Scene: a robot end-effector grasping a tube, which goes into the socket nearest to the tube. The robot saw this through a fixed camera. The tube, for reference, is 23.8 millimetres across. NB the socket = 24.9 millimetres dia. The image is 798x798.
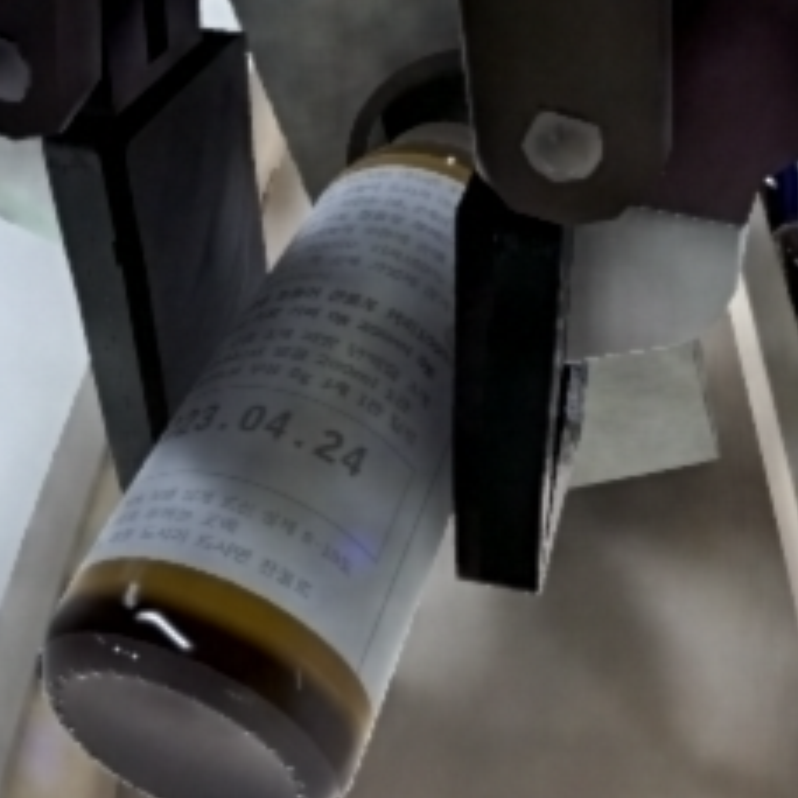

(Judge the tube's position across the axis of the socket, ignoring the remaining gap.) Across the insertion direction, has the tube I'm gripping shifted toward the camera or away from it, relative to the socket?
It has shifted away from the camera.
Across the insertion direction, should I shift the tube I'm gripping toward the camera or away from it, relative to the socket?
I should shift it toward the camera.
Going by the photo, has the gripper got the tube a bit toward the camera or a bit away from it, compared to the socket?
A bit away from the camera, 2 mm.
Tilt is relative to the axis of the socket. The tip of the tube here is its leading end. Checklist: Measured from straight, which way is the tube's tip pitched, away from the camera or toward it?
The tip is pitched 3° toward the camera.
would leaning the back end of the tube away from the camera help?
no
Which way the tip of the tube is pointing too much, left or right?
It points too much to the right.
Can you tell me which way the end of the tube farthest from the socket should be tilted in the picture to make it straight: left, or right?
Right
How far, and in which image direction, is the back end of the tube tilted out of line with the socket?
13° to the left
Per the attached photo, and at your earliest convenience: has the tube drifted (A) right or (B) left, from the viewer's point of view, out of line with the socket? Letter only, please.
B
